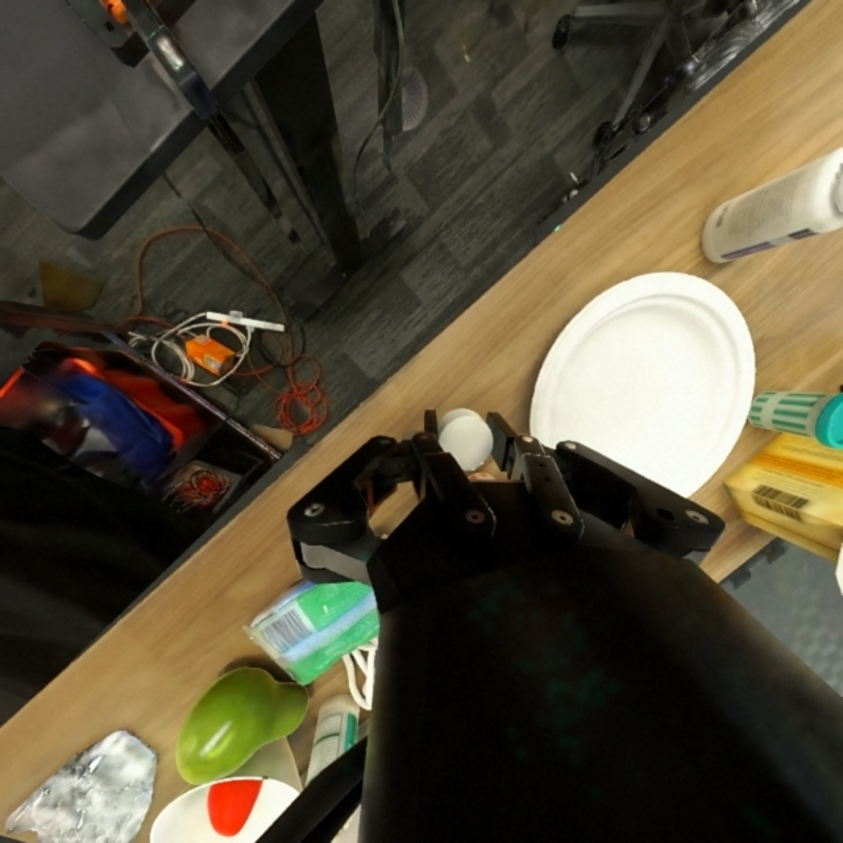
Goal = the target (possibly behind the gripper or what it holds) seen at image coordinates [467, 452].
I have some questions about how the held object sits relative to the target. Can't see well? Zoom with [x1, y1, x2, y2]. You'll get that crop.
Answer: [410, 370, 550, 510]
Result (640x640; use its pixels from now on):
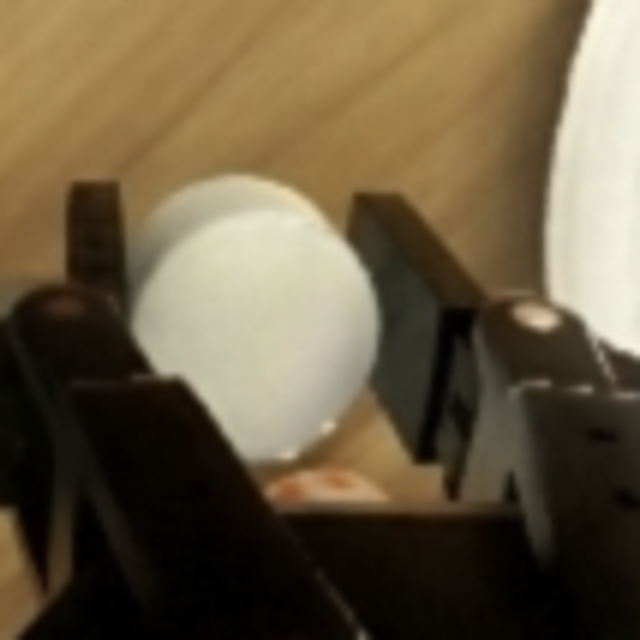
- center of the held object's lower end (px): [231, 288]
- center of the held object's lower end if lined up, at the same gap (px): [284, 398]
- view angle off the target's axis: 27°
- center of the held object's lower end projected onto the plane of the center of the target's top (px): [212, 271]
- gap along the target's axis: 9.7 mm
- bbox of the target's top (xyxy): [171, 283, 354, 466]
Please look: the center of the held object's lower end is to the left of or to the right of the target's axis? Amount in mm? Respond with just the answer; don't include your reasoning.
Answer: 8.7 mm left
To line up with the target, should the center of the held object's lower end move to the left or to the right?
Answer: right
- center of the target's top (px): [264, 376]
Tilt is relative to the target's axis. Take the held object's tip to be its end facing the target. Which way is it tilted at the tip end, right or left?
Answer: right
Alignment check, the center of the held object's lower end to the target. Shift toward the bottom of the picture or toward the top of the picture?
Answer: down
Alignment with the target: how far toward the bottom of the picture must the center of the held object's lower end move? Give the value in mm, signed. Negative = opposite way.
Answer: +17.1
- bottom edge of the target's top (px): [260, 466]
